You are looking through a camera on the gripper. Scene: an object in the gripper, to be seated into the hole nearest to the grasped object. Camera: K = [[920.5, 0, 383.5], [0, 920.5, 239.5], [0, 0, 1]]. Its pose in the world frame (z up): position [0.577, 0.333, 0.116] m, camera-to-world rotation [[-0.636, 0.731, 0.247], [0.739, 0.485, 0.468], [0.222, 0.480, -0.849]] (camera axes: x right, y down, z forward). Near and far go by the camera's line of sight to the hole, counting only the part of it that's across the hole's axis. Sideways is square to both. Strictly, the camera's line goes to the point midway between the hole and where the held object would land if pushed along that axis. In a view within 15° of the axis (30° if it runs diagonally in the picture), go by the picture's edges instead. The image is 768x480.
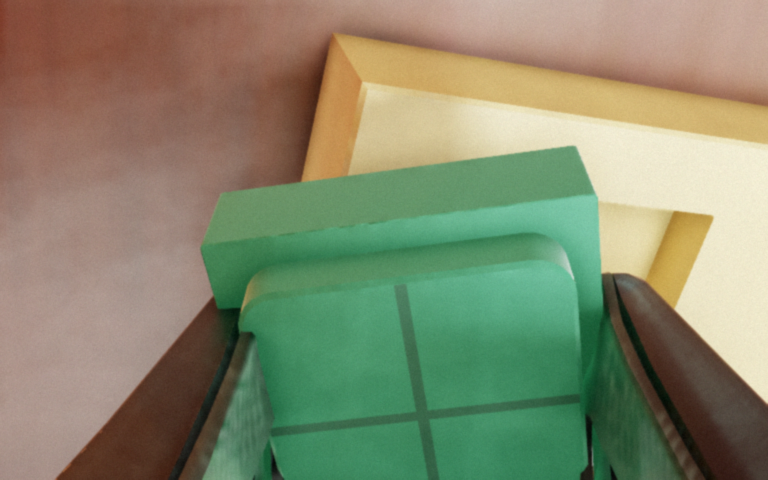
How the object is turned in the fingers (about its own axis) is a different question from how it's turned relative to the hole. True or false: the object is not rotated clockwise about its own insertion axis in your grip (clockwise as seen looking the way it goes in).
True
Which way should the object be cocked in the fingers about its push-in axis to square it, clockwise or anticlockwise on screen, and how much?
clockwise, 7.9°
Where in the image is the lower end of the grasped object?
[419, 317]
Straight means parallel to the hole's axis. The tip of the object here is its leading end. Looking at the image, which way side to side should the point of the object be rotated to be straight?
Left
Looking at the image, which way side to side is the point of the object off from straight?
Right
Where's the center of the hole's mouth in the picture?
[549, 321]
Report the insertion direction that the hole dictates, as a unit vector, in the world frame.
[0.00, 0.00, -1.00]
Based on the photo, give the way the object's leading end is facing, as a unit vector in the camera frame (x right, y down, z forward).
[0.02, -0.49, 0.87]
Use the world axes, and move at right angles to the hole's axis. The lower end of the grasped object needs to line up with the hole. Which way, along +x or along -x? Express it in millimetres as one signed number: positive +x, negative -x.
-0.2
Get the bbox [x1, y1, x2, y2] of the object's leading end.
[219, 144, 593, 458]
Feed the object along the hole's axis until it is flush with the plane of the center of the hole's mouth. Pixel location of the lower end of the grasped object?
[364, 198]
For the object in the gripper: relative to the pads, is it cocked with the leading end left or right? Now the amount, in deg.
Right, 0.2 degrees
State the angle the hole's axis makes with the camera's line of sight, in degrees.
41.3 degrees
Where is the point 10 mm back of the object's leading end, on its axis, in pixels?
[421, 383]
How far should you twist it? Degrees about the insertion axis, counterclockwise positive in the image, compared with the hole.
-22.3
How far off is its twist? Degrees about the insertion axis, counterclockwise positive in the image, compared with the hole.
+22.3
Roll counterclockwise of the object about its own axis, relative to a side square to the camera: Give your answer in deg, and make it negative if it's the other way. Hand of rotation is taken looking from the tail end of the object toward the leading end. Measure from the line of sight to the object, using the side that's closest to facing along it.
+6.3
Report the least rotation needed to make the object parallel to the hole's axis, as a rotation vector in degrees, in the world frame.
[-10, -9, 0]
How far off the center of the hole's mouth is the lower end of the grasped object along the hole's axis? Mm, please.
25.6 mm
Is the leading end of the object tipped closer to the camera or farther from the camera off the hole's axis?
Farther
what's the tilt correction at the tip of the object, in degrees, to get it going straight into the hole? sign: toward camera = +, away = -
+6.6°
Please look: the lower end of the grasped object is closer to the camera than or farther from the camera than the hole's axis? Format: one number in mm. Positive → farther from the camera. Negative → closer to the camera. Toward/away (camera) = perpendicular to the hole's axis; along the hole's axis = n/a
-30.8
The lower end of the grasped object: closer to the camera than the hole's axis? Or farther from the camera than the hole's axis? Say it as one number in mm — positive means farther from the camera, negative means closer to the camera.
-30.8
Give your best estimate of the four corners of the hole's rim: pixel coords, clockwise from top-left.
[459, 183], [715, 215], [621, 431], [389, 422]
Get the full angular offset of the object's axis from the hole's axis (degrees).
13.7 degrees
